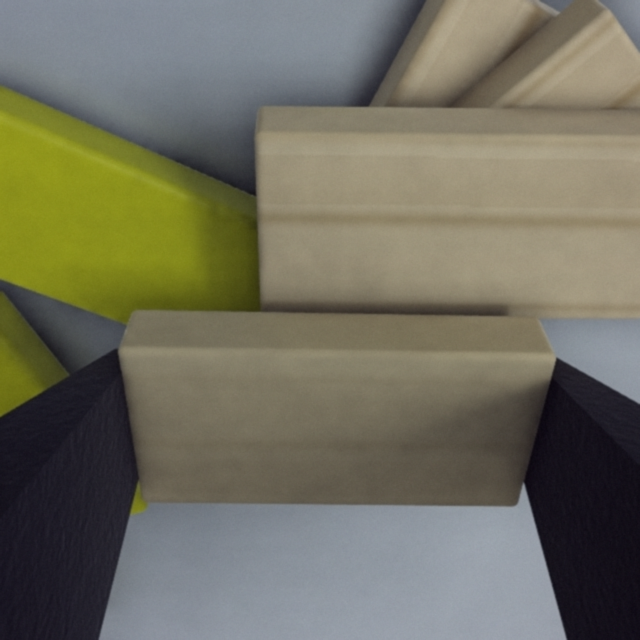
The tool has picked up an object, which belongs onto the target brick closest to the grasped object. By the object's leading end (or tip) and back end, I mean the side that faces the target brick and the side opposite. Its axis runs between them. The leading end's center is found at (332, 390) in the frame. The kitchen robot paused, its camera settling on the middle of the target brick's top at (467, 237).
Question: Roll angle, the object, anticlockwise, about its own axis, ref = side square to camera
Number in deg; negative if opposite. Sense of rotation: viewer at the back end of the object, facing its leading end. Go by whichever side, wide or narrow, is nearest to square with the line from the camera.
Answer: -4
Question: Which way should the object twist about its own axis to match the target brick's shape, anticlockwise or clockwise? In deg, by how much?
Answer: 0°
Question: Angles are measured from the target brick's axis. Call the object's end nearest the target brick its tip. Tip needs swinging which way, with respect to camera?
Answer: Toward the camera.
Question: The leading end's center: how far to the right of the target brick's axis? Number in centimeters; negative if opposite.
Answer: -1.6
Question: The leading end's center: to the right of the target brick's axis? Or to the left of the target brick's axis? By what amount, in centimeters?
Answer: Left, 1.6 cm
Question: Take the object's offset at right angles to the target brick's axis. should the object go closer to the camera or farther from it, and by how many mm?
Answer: closer to the camera, 14 mm
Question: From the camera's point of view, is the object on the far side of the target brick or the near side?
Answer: The far side
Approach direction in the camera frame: [-0.02, -0.61, 0.79]
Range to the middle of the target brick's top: 7.1 cm
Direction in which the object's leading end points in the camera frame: [-0.01, -0.56, 0.83]
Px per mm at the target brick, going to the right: 10.7
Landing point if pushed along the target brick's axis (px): (331, 371)
